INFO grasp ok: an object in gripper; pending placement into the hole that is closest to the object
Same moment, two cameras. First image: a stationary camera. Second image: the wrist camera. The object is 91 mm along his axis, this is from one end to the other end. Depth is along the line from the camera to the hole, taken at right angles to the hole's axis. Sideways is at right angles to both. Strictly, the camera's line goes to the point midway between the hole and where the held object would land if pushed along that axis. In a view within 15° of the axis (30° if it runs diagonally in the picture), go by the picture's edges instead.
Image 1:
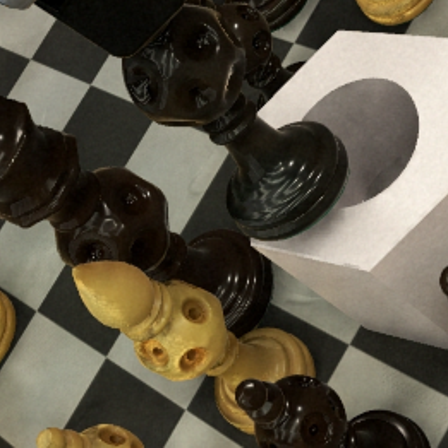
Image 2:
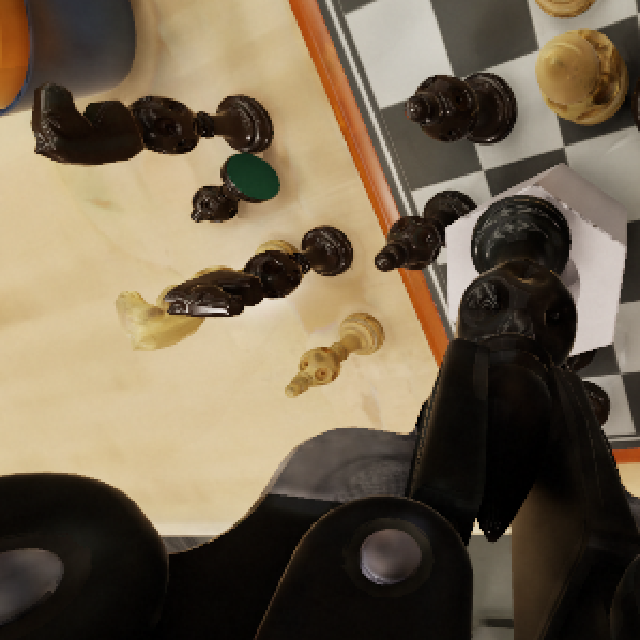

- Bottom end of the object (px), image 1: [294, 189]
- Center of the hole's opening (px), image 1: [351, 141]
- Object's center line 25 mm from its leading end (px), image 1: [235, 124]
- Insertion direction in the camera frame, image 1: [0.54, 0.45, 0.71]
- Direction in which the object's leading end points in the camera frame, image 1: [0.56, 0.61, 0.56]
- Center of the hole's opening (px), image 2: [529, 286]
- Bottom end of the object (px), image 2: [522, 241]
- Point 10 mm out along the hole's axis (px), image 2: [523, 298]
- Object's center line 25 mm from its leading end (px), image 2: [519, 278]
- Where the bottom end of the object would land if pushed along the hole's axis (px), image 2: [525, 237]
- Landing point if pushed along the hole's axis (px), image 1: [304, 198]

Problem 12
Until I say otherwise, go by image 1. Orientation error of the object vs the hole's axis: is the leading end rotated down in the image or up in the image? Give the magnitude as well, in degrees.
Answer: 6° down

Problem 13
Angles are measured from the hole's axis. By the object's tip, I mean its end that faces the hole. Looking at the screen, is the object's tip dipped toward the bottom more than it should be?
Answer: Yes

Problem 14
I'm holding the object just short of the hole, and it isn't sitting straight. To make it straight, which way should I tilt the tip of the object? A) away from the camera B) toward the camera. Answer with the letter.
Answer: A

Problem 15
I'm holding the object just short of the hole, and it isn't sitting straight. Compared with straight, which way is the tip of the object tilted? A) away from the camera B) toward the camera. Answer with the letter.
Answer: B

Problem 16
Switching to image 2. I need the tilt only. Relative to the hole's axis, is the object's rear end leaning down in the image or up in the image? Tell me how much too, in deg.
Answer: 6° down

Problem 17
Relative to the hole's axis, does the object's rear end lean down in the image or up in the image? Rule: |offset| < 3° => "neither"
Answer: Down
